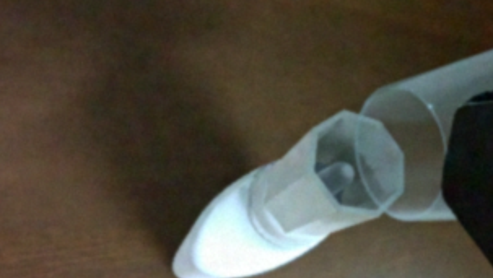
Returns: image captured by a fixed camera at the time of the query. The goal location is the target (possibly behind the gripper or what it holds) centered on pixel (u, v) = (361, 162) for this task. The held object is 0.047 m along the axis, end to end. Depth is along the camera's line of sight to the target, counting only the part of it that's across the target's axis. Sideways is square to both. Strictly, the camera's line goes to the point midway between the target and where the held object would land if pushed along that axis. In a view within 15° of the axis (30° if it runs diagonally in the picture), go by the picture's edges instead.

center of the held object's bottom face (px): [407, 152]
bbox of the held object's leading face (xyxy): [354, 84, 447, 221]
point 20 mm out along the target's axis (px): [413, 130]
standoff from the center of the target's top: 6 mm
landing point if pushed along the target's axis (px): [392, 160]
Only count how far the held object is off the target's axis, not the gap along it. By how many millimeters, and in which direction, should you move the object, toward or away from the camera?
8 mm toward the camera
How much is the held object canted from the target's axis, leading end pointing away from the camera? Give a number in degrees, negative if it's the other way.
-5
